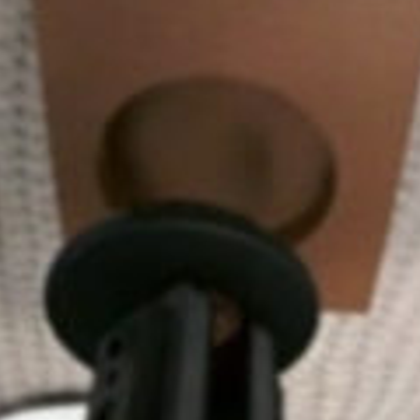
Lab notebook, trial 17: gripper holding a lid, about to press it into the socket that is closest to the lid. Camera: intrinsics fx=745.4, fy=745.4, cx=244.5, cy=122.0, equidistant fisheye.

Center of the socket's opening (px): (214, 180)
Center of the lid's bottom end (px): (183, 279)
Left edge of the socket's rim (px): (94, 159)
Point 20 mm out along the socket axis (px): (206, 235)
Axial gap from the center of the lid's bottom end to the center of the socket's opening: 29.0 mm
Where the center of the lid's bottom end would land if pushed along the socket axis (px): (198, 196)
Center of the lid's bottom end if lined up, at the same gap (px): (201, 263)

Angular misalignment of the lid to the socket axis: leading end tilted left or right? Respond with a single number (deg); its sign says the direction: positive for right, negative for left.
-3

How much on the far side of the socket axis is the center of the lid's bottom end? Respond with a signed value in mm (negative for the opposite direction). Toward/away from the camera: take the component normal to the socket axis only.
+6.1
